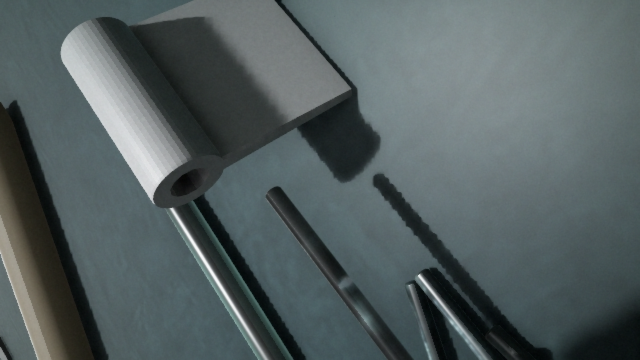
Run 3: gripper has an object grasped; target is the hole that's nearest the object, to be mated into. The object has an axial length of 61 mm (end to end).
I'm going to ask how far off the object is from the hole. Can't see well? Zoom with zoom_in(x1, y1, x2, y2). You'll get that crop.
zoom_in(110, 20, 400, 310)
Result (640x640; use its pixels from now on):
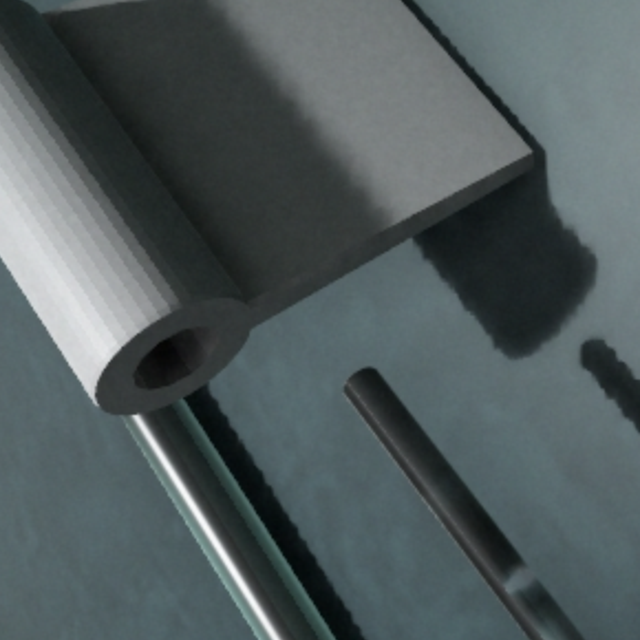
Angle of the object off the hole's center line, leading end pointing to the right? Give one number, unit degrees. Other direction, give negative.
-1
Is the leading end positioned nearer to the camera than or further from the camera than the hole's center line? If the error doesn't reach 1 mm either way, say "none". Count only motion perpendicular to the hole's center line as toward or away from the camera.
further
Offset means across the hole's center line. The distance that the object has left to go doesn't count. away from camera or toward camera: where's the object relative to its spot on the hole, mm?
away from camera, 6.4 mm
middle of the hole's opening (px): [176, 358]
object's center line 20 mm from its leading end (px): [470, 526]
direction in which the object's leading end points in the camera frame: [-0.59, -0.73, 0.33]
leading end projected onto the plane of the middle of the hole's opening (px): [303, 304]
